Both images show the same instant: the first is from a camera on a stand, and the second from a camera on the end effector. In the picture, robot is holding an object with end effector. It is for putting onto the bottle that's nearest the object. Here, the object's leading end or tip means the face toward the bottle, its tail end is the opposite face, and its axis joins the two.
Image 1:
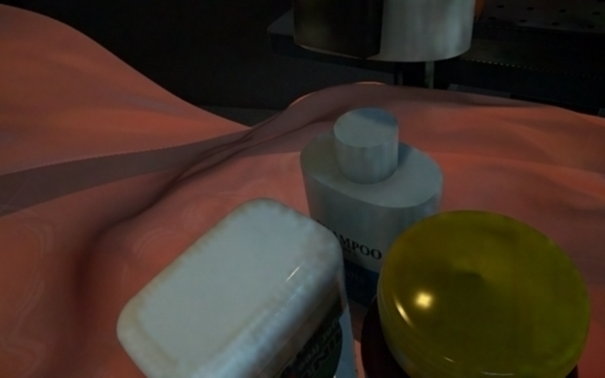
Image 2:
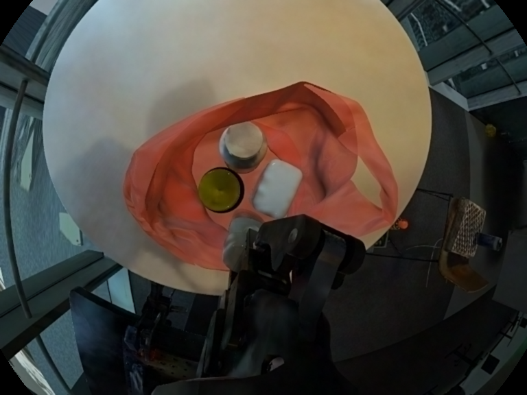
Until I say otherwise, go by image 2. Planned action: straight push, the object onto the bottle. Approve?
Not yet. Swing the object's tail end 15° up in the image, pivoting on its leading end. Shift the object 2.8 mm right and 7.0 mm up in the image. Then guide it straight on.
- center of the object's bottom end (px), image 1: [378, 44]
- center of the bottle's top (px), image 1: [365, 126]
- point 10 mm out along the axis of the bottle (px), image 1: [364, 96]
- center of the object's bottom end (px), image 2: [250, 249]
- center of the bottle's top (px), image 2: [251, 236]
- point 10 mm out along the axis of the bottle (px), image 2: [252, 238]
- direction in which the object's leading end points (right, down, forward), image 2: [-0.12, -0.29, 0.95]
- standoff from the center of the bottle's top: 21.1 mm
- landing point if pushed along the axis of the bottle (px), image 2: [248, 243]
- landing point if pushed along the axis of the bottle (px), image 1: [379, 112]
